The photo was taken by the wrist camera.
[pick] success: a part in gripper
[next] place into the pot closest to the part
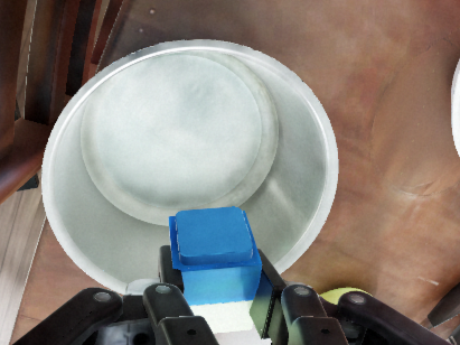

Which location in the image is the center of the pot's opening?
[195, 195]

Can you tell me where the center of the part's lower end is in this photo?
[206, 248]

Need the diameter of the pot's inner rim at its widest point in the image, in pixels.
287

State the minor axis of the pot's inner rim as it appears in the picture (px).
252

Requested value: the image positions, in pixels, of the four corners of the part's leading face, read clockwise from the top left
[168, 216], [245, 210], [239, 275], [172, 281]

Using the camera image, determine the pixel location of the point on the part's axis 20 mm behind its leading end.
[212, 281]

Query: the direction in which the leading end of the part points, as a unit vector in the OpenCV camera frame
[0.00, -0.63, 0.78]

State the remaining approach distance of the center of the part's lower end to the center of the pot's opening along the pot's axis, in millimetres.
35 mm

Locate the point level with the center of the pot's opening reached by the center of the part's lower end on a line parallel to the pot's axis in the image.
[196, 205]

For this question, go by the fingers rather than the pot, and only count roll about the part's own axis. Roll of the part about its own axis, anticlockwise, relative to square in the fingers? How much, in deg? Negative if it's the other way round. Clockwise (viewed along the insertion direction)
8

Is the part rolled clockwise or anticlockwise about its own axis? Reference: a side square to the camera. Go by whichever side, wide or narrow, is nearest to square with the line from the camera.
Clockwise

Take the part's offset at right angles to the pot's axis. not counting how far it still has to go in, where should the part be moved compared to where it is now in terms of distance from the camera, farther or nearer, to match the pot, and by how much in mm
nearer, 6 mm

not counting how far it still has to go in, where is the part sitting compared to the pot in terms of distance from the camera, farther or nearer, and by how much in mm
farther, 6 mm

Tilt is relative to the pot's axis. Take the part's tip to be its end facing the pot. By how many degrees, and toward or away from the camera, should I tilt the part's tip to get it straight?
5 degrees, away from the camera.

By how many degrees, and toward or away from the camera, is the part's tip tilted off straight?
5 degrees, toward the camera.

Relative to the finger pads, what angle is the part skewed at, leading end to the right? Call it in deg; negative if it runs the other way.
-1

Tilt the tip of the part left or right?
Left

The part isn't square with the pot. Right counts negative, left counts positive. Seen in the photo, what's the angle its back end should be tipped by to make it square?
-2°
